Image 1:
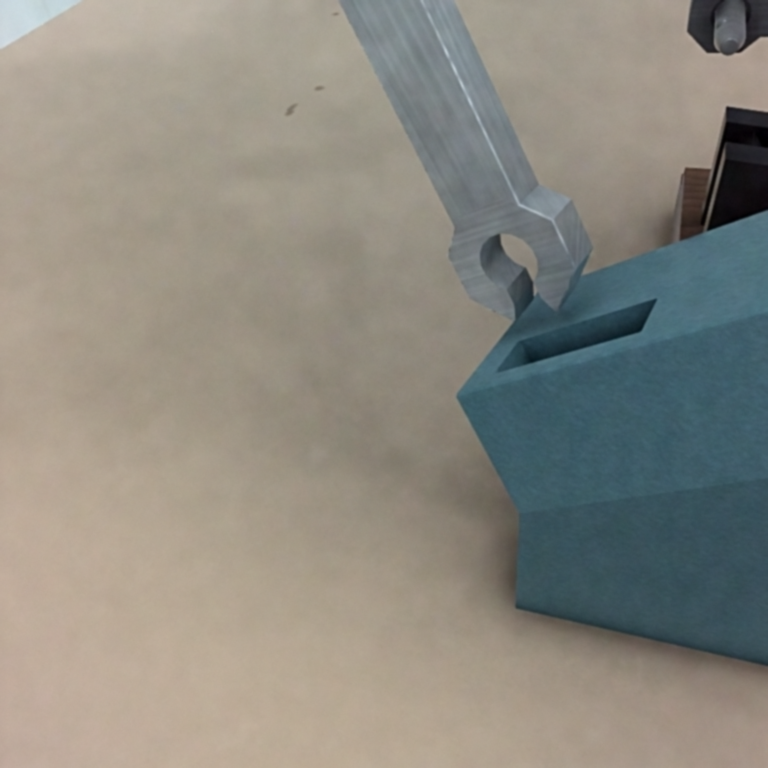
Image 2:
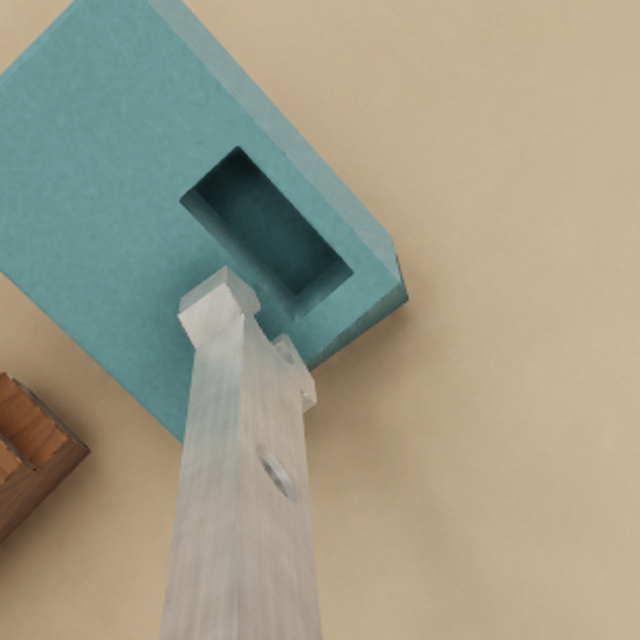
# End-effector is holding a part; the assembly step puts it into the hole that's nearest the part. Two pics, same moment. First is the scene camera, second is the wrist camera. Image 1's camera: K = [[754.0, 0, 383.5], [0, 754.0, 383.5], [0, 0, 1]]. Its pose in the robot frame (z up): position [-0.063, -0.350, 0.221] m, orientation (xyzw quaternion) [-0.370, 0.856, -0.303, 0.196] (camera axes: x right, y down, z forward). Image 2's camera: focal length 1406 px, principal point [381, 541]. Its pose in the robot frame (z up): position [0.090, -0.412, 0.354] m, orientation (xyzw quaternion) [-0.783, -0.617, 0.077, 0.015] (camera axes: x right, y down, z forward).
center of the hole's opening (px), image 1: [573, 337]
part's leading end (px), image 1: [544, 305]
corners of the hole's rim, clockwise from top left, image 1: [518, 341], [658, 297], [641, 331], [493, 373]
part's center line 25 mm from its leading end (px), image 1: [492, 199]
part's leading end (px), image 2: [248, 328]
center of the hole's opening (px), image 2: [267, 237]
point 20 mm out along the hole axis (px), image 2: [266, 273]
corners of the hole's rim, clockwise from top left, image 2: [177, 200], [237, 144], [355, 272], [296, 323]
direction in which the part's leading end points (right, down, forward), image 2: [-0.08, -0.43, 0.90]
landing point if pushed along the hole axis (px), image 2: [249, 321]
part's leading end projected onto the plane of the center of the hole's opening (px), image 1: [552, 321]
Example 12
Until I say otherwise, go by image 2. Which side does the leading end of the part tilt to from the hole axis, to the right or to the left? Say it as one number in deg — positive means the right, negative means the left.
-1
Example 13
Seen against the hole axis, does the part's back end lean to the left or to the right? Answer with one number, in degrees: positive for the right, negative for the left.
1
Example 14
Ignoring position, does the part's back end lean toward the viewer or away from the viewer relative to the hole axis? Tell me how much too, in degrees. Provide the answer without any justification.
4° toward
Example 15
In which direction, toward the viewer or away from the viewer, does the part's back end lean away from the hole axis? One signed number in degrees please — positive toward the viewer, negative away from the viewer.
4
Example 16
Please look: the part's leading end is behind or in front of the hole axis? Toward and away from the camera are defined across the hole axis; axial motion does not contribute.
behind
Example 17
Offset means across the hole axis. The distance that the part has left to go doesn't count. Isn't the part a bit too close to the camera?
No
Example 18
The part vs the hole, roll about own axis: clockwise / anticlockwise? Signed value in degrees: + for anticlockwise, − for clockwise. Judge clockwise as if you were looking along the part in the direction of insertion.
-6
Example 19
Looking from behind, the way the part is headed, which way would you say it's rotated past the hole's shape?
Clockwise.
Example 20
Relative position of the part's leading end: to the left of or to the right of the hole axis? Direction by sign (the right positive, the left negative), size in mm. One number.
-2.3
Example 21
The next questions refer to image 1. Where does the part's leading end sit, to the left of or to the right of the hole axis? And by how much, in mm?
2.4 mm left
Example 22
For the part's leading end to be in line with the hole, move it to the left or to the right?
right
